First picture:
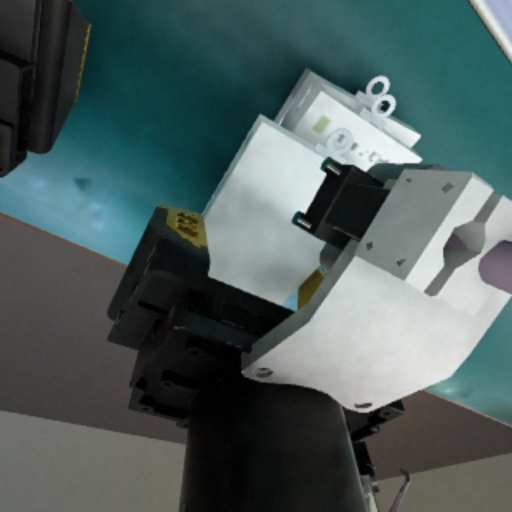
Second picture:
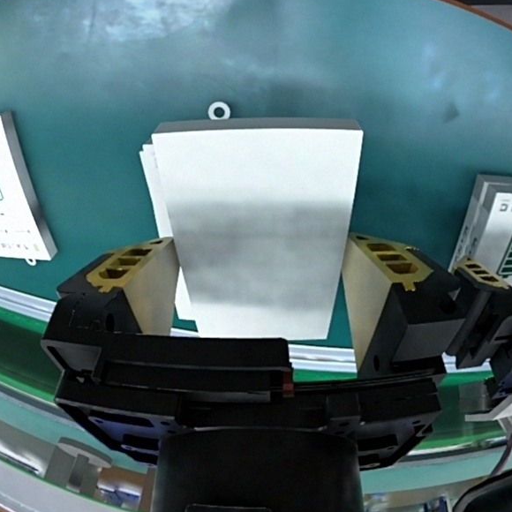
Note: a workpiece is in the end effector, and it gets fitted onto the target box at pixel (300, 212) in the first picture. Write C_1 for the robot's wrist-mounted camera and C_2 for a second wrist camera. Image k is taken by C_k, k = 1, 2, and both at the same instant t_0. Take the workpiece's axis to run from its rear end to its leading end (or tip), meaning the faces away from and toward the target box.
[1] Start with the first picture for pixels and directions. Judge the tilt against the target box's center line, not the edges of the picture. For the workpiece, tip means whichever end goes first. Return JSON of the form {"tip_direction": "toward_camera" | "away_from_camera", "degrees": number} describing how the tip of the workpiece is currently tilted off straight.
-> {"tip_direction": "away_from_camera", "degrees": 6}

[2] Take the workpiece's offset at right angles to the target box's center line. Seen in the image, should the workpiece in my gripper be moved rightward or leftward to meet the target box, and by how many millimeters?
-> Rightward, 31 mm

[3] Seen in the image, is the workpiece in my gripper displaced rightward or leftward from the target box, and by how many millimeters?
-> Leftward, 31 mm

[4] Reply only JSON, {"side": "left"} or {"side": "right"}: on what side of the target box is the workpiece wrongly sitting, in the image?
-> {"side": "left"}
